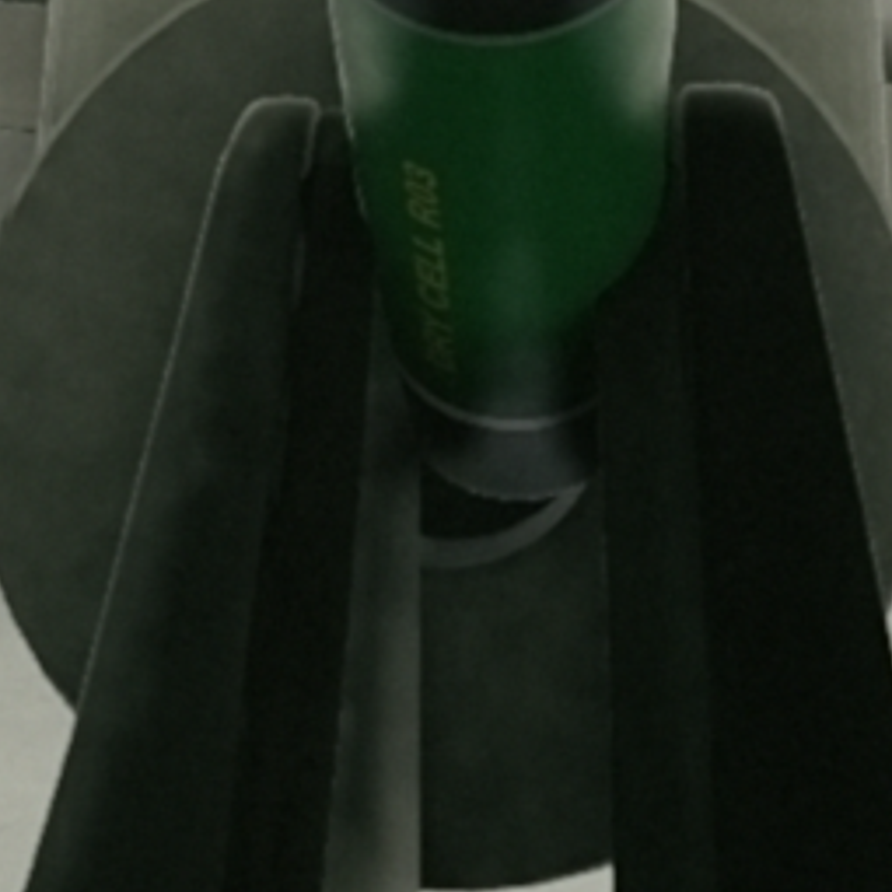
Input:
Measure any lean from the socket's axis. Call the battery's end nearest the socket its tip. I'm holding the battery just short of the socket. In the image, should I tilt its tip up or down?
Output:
Up
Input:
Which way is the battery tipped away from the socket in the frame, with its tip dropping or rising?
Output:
dropping
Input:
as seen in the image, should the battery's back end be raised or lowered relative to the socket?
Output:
it should be lowered.
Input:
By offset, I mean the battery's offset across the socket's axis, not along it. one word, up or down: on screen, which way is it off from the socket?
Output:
up
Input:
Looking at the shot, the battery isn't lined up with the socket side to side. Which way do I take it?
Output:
Left
